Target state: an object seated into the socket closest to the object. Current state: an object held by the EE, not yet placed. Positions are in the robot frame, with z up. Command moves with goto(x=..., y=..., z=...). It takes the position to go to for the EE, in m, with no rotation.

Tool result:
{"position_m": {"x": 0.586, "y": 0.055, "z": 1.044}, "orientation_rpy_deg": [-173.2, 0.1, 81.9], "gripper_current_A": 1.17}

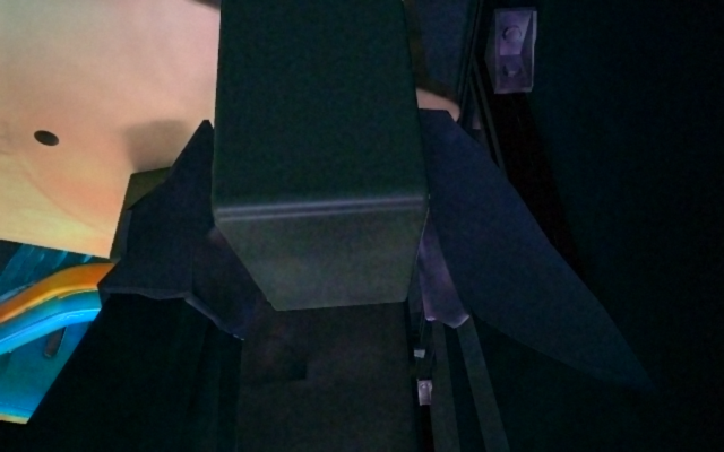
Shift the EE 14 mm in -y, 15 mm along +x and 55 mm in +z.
goto(x=0.601, y=0.041, z=1.099)
